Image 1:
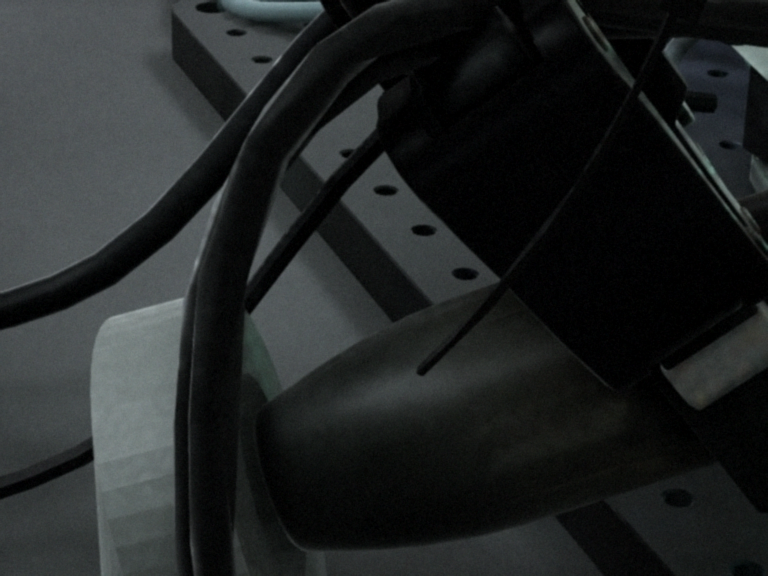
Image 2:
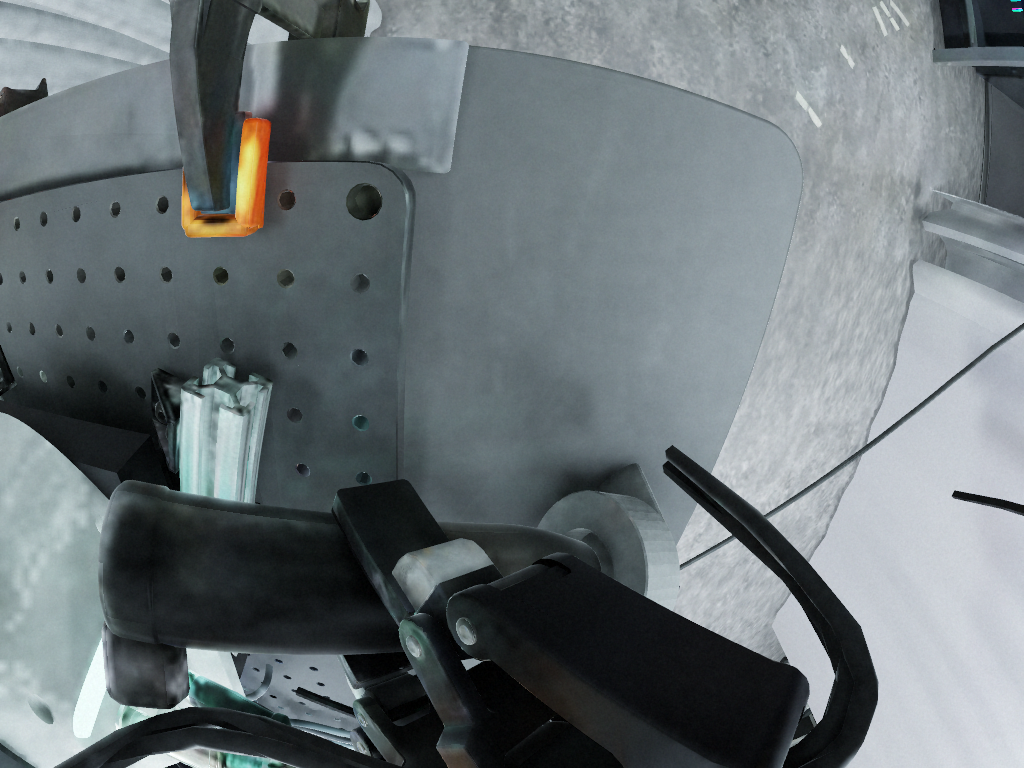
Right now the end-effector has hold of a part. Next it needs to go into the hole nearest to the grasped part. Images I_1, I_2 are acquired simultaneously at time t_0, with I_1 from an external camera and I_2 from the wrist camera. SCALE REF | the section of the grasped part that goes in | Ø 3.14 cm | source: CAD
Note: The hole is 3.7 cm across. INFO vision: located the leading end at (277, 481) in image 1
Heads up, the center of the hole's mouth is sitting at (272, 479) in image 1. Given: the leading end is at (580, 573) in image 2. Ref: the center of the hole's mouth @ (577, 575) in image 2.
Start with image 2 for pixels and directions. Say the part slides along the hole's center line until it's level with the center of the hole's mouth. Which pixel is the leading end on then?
(582, 573)
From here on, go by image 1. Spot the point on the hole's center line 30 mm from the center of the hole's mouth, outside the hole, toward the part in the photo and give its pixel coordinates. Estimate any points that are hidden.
(445, 435)
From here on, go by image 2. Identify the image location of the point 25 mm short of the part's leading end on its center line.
(527, 579)
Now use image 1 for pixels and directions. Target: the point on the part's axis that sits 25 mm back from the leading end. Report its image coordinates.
(418, 434)
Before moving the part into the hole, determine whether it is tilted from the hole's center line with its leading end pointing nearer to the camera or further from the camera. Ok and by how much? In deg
0°
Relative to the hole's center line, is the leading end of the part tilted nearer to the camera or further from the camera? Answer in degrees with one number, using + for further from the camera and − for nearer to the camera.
0
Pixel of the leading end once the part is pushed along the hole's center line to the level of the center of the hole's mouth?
(270, 483)
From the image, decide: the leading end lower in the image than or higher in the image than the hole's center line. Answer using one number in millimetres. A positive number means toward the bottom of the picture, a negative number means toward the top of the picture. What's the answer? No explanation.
0.5
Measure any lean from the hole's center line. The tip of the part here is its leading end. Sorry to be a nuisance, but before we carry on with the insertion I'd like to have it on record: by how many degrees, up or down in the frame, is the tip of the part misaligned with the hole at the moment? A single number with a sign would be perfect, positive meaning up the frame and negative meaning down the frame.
-4°
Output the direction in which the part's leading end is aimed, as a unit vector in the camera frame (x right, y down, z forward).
[-0.94, 0.32, 0.11]
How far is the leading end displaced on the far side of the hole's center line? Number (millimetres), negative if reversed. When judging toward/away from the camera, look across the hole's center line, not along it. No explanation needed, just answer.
-2.6
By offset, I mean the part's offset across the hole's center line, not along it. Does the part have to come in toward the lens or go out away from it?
out
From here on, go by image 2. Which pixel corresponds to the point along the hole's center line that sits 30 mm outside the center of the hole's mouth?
(513, 576)
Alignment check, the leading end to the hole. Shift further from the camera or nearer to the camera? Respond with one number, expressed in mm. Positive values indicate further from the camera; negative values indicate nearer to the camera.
2.5
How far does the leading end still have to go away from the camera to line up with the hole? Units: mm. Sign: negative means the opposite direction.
2.5
